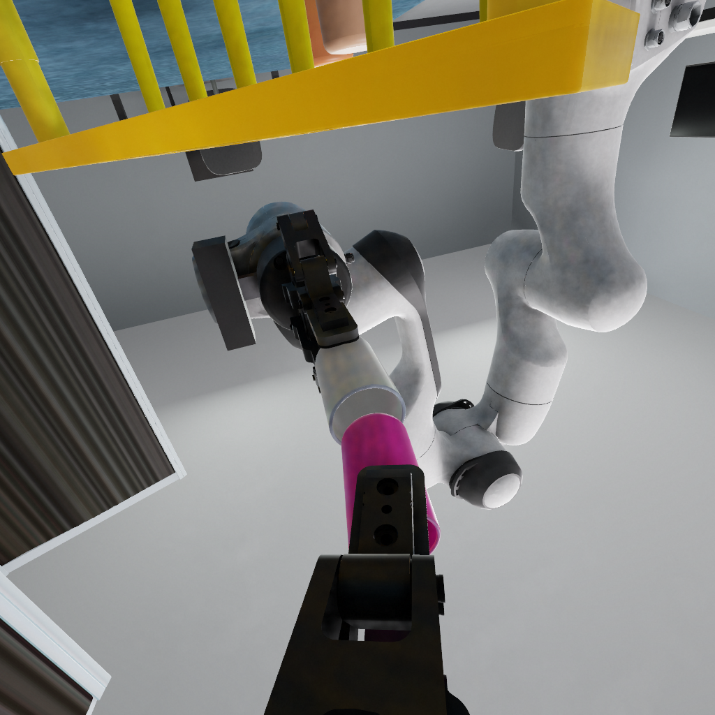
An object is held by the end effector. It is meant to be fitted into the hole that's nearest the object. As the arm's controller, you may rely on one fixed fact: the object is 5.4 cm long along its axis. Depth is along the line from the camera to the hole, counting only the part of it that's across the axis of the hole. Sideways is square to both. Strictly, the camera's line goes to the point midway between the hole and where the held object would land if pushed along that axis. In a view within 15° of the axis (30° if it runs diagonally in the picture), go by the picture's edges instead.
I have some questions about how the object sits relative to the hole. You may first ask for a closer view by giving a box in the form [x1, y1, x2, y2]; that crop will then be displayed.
[290, 370, 440, 520]
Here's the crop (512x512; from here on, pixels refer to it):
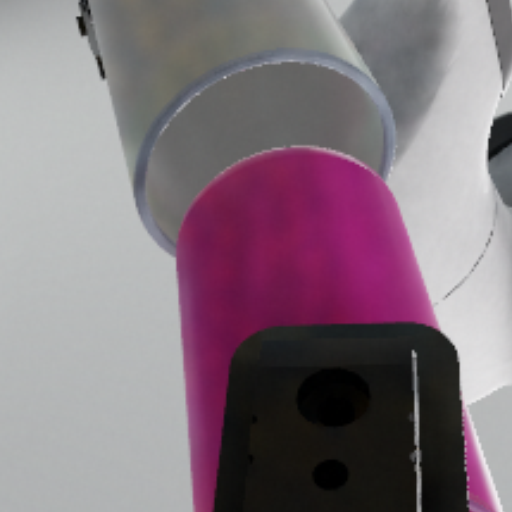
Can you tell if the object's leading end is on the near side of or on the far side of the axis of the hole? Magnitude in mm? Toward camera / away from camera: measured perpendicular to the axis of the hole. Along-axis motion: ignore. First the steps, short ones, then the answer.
Leading end at (284, 221), hole at (268, 169)
Gap along the axis ≈ 3.2 mm
Pushed straight in, it lands at (277, 206)
Its miss has a component of 37.5 px to the far side
Scale that way ≈ 5.7 px/mm
Offset = 37.5 / 5.7 = 6.6 mm
=> Far side, 6.6 mm
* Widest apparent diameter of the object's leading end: 206 px
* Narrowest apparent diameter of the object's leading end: 153 px
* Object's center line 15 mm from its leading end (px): (307, 303)
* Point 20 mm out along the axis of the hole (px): (316, 269)
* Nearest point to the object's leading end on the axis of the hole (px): (275, 183)
